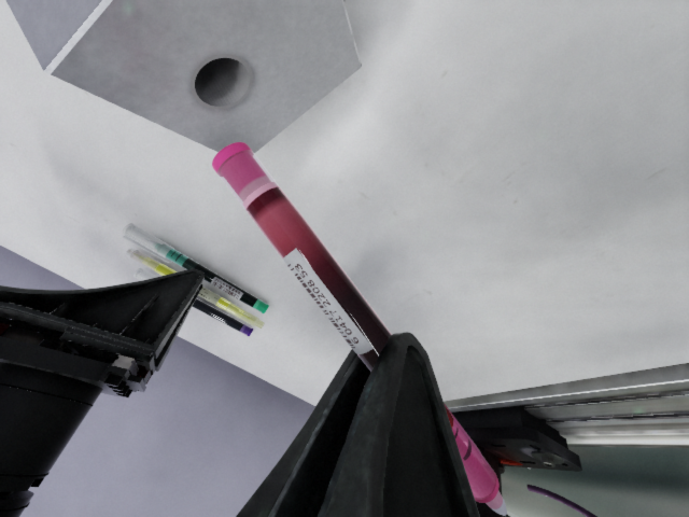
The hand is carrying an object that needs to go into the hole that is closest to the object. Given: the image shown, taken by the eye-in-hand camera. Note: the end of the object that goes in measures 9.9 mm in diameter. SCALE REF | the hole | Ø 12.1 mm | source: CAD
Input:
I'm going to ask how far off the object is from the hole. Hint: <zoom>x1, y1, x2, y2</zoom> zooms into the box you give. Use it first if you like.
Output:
<zoom>140, 0, 470, 330</zoom>
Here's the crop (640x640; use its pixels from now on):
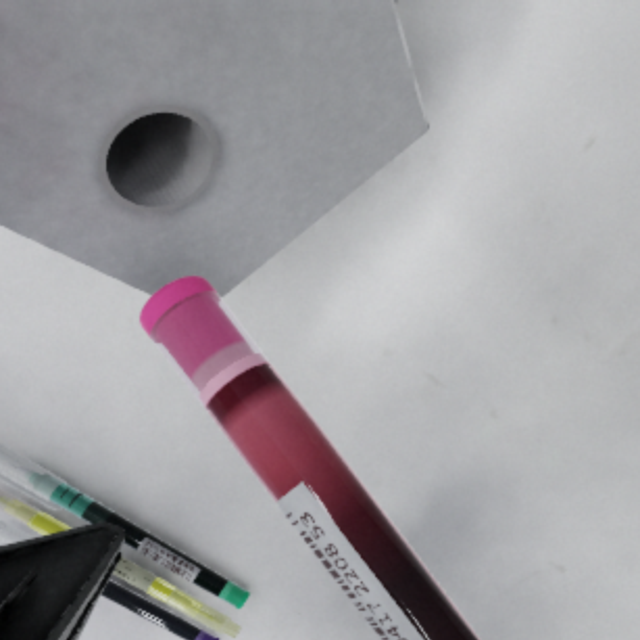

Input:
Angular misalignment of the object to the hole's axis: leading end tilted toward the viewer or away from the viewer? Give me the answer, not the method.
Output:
toward

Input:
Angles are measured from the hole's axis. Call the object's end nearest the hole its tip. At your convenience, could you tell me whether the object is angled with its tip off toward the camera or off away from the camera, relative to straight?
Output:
Toward

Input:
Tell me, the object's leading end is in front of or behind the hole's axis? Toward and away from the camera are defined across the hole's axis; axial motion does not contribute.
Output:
behind

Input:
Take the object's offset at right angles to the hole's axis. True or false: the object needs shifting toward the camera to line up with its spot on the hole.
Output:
True

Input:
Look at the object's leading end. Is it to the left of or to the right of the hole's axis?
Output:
left

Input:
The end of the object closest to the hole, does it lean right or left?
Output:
It leans left.

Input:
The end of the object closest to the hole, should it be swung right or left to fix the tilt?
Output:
It should be swung right.

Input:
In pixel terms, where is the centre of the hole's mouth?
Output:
(161, 163)

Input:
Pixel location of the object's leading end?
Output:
(172, 300)

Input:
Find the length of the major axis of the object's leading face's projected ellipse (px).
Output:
81

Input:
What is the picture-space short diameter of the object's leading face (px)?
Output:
37

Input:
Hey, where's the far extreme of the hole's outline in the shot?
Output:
(180, 200)

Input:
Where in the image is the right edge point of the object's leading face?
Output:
(205, 277)

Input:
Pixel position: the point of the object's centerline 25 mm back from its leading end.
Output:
(299, 465)

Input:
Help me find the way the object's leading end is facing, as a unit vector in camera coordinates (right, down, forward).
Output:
[-0.60, -0.79, -0.11]

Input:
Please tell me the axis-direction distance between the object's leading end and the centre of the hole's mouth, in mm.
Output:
11.1

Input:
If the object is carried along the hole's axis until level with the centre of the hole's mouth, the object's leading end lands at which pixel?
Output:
(129, 224)

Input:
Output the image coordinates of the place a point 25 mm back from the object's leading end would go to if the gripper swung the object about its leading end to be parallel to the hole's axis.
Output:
(273, 476)
